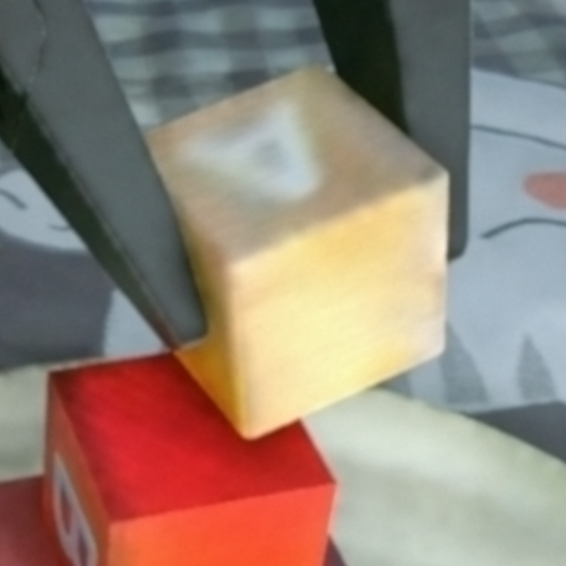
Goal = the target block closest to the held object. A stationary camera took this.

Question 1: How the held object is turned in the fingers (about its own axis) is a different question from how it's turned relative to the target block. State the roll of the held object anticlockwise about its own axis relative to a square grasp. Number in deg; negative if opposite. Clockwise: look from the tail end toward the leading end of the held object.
8
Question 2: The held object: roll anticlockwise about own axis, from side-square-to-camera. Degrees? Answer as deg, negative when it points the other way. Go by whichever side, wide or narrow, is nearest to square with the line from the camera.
28
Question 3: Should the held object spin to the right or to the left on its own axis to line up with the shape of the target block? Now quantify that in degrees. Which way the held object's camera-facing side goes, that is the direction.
left, 9 deg
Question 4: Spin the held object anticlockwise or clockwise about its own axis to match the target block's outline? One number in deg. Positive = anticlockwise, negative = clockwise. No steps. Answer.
-9
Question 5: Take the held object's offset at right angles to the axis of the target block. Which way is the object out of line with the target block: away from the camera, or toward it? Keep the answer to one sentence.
It is out of line away from the camera.
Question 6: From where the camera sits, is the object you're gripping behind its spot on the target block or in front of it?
Behind
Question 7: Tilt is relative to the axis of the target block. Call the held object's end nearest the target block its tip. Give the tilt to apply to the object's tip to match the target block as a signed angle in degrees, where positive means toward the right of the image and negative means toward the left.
-9°
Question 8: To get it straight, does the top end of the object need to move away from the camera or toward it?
Away
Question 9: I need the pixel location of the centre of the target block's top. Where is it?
[187, 424]
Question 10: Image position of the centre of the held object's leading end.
[289, 335]
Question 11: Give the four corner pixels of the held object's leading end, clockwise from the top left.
[139, 315], [326, 235], [448, 355], [246, 445]
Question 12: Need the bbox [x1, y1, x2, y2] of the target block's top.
[45, 335, 340, 524]
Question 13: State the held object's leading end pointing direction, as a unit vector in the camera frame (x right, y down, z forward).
[0.17, 0.69, 0.70]
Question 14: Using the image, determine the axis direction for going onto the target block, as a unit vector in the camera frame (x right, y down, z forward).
[0.00, 0.73, 0.68]
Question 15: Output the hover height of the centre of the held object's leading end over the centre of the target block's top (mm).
7.3 mm
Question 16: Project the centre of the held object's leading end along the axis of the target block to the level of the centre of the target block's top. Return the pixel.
[282, 377]
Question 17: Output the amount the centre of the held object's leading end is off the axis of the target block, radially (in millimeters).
16.5 mm
